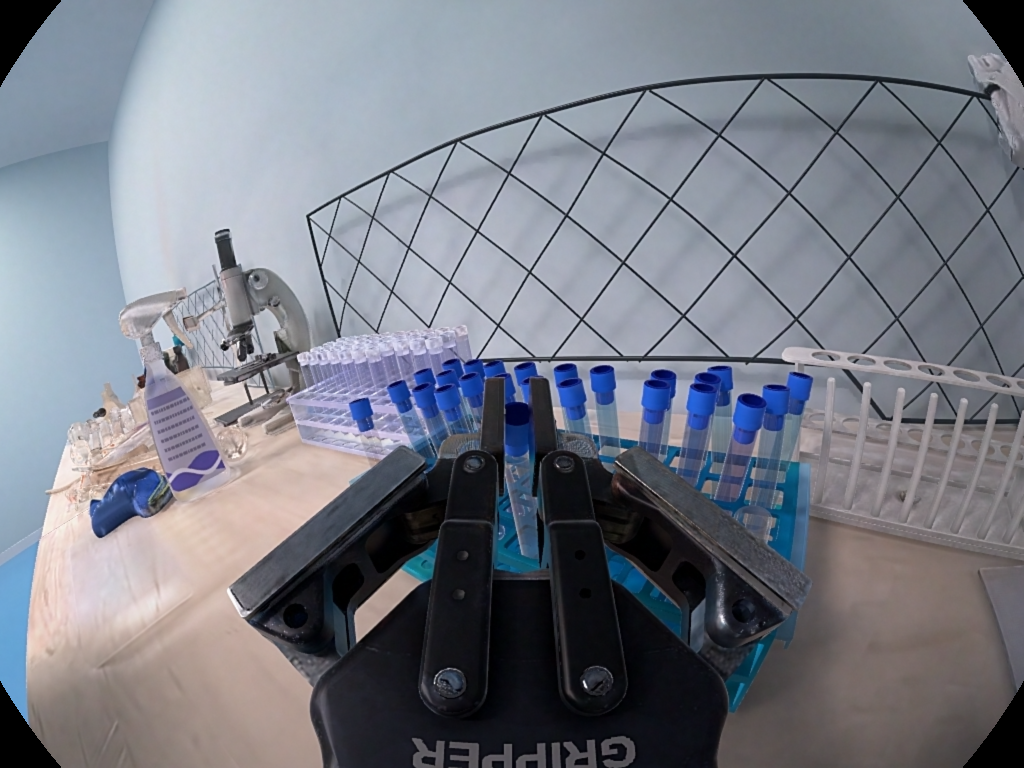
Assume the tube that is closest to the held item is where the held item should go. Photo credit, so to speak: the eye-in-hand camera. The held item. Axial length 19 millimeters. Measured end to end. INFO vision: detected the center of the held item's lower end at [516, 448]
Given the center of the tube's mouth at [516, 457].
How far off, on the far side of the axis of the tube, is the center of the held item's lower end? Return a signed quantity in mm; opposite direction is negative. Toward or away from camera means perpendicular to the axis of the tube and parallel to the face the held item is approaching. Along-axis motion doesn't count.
0
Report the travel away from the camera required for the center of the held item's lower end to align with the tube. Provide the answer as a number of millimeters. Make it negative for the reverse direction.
0
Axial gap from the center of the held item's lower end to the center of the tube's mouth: 4 mm
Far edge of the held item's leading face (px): [515, 439]
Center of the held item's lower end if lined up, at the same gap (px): [514, 448]
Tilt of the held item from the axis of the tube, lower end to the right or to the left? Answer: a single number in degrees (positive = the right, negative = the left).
-7
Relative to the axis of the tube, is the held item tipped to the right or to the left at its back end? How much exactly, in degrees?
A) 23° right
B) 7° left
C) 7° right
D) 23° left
C
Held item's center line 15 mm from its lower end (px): [516, 420]
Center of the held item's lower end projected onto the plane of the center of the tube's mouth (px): [517, 457]
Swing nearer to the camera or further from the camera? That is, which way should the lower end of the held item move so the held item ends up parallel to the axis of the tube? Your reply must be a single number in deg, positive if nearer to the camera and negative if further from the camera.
+20
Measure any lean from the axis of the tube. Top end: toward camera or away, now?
toward
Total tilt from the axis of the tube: 21°
